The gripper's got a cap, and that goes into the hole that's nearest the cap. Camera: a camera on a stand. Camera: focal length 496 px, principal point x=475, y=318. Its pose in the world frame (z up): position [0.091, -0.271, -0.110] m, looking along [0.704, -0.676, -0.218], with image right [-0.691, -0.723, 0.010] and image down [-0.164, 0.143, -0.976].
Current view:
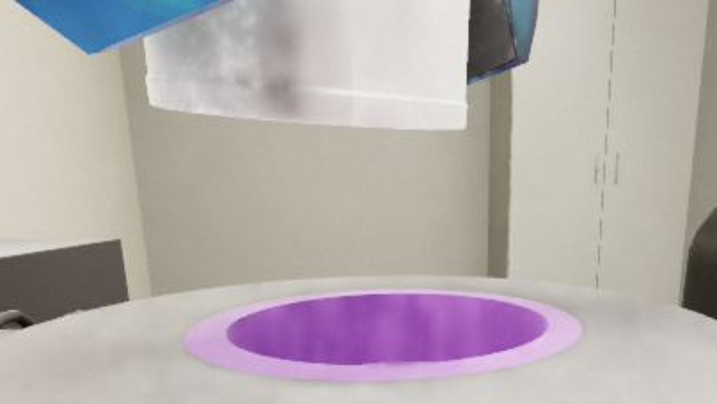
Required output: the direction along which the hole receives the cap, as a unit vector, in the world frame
[0.00, 0.00, -1.00]
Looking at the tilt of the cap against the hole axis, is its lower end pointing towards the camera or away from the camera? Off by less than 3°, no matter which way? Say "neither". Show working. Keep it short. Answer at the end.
If it were straight, the cap would be seen about 99° from end-on
It's seen about 88° from end-on
Its top leans 99 - 88 = 11° towards the camera, so its lower end points away from the camera
Final answer: away
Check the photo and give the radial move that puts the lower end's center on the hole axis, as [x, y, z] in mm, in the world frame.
[-7.4, -6.5, 0.0]
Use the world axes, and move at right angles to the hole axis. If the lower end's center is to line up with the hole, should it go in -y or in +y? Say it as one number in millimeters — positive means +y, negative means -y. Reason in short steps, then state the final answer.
Move right ≈ 9.3 mm, along [-0.51, -0.86, 0.00]
Move away from the camera ≈ -3.0 mm, along [0.86, -0.51, 0.00]
y: 9.3 × -0.86 + -3.0 × -0.51 = -6.5 mm
Final answer: -6.5
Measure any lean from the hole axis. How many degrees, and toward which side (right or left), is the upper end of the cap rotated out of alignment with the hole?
2° to the right
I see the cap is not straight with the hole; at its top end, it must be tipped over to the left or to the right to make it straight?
It must be tipped to the left.
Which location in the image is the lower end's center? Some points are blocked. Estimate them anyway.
x=321, y=116
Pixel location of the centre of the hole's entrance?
x=394, y=318
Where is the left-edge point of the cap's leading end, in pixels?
x=158, y=103
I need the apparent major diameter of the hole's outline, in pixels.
321
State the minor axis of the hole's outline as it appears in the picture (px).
72
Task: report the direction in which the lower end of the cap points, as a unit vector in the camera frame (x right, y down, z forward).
[-0.08, 0.92, 0.39]
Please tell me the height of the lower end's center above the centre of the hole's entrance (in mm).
28.9
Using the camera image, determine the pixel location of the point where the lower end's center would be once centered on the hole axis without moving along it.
x=389, y=116
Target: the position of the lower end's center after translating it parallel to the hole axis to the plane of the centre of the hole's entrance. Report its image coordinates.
x=331, y=316
